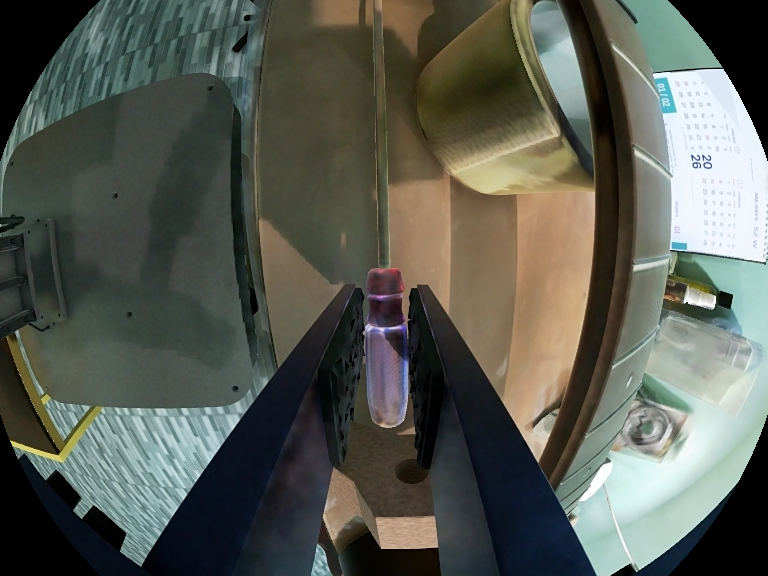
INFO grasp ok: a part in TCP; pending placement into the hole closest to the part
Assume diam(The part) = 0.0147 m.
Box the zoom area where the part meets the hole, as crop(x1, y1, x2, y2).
crop(190, 190, 510, 510)
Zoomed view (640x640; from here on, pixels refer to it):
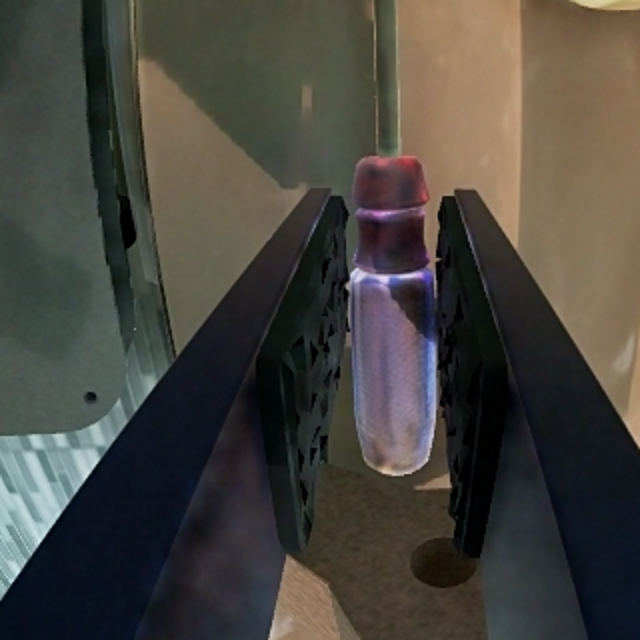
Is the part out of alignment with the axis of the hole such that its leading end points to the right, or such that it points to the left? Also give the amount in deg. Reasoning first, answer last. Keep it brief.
Leading end at (396,460)
50 mm back along its center line: (390,199)
If it were straight, that would be at (381,207)
The difference has a component of 7.7 px to the right
At about 6.33 px/mm, that's 7.7 / 6.33 = 1.2 mm
Its rear end leans asin(1.2 / 50) = 1° that way, so its leading end points to the left
So: left, 1 deg
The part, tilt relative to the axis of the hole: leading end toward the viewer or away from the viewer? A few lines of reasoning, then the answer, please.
If it were straight, the part would be seen about 48° from end-on
It's seen about 55° from end-on
Its rear end leans 55 - 48 = 7° away from the viewer, so its leading end points toward the viewer
So: toward
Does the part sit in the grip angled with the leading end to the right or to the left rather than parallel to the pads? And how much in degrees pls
right, 2 deg
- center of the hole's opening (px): (444,561)
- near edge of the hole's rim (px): (445,588)
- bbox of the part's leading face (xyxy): [364, 443, 429, 479]
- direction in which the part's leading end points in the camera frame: [0.03, 0.99, 0.14]
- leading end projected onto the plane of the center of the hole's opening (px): (403,565)
